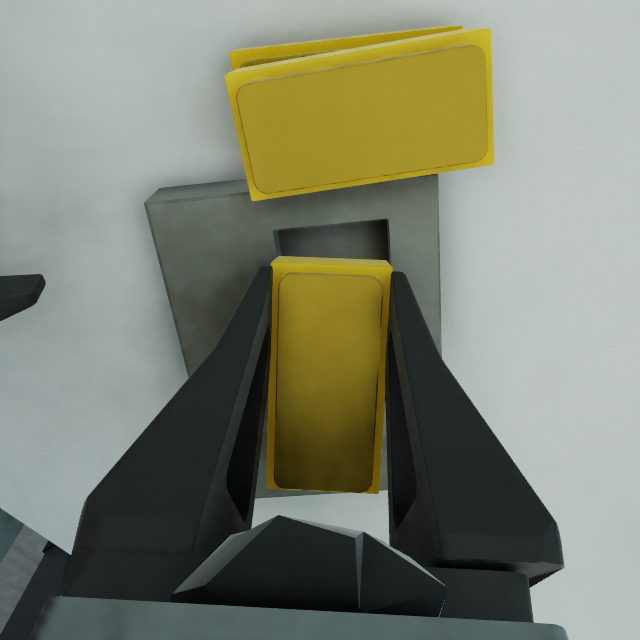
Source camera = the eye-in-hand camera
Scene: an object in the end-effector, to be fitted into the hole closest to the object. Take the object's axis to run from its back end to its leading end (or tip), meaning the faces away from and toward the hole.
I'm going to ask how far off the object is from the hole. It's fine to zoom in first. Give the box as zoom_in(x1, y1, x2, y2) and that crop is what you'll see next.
zoom_in(150, 150, 530, 530)
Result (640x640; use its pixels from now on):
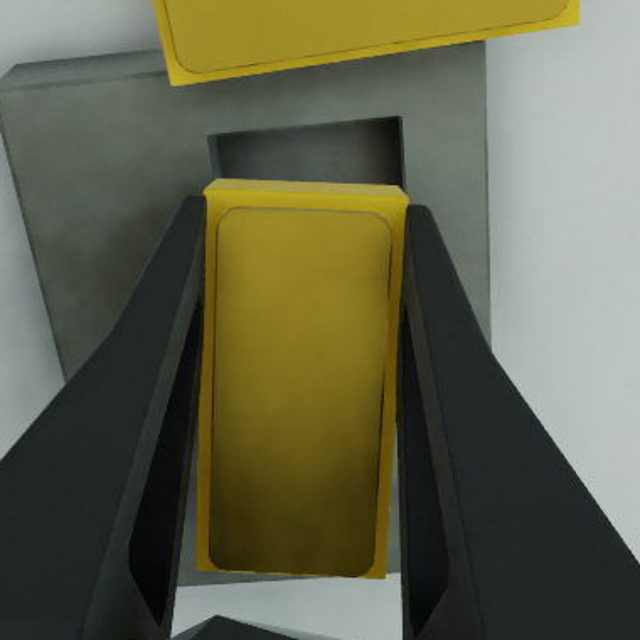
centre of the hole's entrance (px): (321, 288)
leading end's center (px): (299, 360)
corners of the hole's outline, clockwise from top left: (206, 134), (402, 115), (420, 420), (253, 433)
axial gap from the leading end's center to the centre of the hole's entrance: 0.026 m
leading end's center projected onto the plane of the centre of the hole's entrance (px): (301, 292)
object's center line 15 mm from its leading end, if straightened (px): (298, 407)

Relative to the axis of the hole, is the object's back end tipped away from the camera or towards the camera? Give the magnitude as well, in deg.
17 degrees towards

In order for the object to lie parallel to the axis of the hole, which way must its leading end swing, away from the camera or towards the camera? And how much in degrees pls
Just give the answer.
17 degrees towards

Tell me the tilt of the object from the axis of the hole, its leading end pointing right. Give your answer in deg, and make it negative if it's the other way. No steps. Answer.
0

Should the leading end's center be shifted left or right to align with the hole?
right

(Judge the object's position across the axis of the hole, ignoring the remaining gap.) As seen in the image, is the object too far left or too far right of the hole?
Too far left

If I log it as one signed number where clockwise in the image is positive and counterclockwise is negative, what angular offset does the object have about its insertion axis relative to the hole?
8°

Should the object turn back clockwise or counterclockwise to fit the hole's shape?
counterclockwise

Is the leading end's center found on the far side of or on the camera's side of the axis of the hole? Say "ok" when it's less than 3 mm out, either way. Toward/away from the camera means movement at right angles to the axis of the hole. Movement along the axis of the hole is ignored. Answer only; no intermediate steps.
ok
